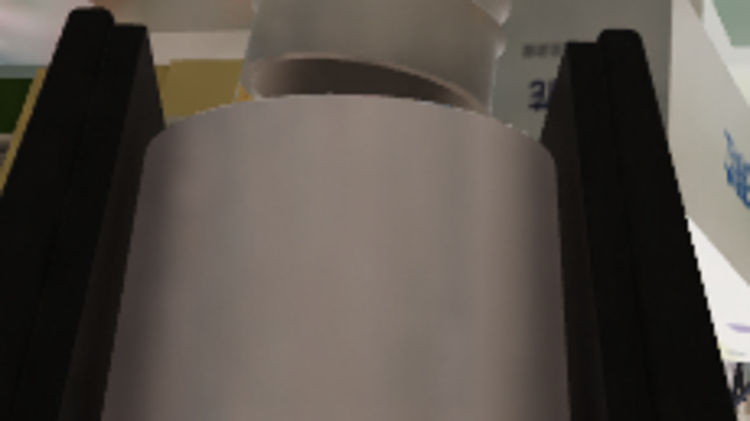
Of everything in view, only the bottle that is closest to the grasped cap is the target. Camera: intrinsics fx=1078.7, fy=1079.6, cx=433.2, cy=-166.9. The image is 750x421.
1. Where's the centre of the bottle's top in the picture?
(364, 102)
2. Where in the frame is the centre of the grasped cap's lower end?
(352, 170)
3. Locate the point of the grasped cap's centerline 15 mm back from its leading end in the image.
(343, 333)
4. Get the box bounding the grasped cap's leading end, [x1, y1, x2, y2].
[145, 92, 555, 227]
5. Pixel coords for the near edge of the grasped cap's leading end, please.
(364, 93)
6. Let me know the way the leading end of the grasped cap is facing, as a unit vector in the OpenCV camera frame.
[0.01, -0.82, 0.58]
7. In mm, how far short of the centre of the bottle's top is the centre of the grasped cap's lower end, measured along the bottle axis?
7.0 mm
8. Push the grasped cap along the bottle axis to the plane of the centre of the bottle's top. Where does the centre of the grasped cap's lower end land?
(364, 102)
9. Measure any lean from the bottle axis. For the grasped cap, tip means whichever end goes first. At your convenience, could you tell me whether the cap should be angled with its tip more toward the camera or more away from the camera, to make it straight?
Toward
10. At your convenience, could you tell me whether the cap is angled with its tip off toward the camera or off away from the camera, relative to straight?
Away
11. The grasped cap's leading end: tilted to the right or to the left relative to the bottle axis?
left
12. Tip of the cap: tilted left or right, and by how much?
Left by 7°
